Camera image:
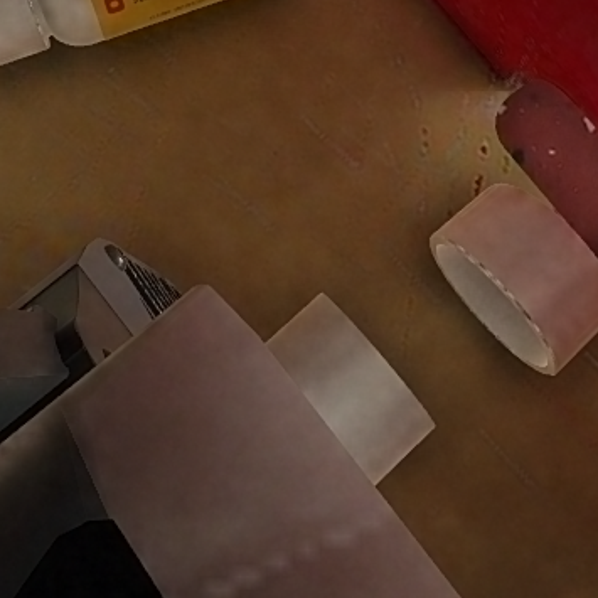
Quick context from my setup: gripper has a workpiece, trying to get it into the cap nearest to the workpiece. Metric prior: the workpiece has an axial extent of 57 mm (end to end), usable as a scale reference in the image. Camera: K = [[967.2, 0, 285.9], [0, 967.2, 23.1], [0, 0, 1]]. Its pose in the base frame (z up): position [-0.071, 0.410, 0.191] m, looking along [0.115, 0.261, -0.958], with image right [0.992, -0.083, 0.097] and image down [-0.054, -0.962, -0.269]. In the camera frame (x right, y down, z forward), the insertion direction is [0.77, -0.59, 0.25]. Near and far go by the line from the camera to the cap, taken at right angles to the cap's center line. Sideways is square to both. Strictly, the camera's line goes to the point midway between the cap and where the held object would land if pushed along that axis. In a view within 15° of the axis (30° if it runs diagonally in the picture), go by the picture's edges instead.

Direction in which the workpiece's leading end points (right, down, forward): [0.76, -0.62, 0.20]

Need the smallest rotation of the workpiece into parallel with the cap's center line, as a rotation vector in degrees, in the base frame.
[-2, 2, -1]
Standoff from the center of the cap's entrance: 22 mm

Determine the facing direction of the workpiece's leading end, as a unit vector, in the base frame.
[0.81, 0.59, 0.04]

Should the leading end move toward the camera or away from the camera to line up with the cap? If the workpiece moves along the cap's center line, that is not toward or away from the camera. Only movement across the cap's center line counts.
Away

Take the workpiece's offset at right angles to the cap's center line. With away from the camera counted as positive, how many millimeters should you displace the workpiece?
14 mm

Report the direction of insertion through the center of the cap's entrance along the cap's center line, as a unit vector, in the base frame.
[0.82, 0.57, 0.00]
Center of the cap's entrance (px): [489, 304]

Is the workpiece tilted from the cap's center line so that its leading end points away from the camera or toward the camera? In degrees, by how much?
Toward, 3°
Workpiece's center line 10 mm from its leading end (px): [328, 402]
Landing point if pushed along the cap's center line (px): [479, 264]
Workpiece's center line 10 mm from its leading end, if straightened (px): [328, 402]

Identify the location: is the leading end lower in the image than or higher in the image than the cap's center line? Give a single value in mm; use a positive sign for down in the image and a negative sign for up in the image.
-6

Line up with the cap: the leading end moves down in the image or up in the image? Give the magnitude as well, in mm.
Down, 6 mm
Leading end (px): [376, 358]

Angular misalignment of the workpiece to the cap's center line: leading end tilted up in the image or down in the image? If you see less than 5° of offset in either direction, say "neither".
neither

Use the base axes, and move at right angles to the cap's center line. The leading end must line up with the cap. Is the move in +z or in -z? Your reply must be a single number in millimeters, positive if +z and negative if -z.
-13
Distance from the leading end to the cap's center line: 15 mm
